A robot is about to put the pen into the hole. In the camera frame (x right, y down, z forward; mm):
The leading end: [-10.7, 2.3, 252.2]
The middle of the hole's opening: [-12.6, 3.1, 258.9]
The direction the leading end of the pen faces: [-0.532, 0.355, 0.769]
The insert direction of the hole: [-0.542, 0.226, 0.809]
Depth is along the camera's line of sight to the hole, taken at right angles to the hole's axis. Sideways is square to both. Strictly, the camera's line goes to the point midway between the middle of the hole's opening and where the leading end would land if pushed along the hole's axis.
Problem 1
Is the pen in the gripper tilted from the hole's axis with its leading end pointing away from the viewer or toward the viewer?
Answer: toward

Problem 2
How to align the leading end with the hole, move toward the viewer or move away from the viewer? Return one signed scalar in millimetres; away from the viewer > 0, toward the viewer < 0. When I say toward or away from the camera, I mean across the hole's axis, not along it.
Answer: 2

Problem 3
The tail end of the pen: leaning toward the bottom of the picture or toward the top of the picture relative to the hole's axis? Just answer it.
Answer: up
